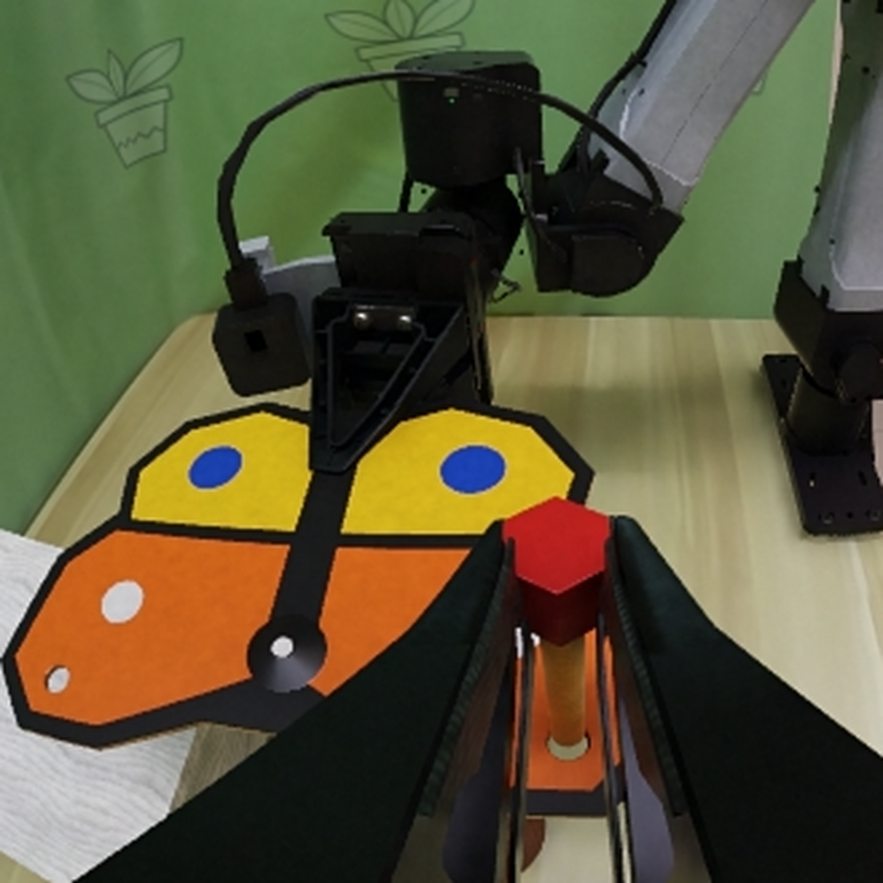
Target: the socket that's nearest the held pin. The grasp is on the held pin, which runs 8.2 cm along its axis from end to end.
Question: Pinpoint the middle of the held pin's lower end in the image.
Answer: [568, 734]
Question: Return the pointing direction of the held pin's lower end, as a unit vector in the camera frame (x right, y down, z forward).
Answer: [0.06, 0.81, 0.58]
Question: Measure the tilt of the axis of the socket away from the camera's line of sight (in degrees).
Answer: 18
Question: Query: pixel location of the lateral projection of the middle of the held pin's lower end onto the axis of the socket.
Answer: [567, 740]
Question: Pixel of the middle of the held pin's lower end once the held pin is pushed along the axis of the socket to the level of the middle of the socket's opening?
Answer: [568, 735]
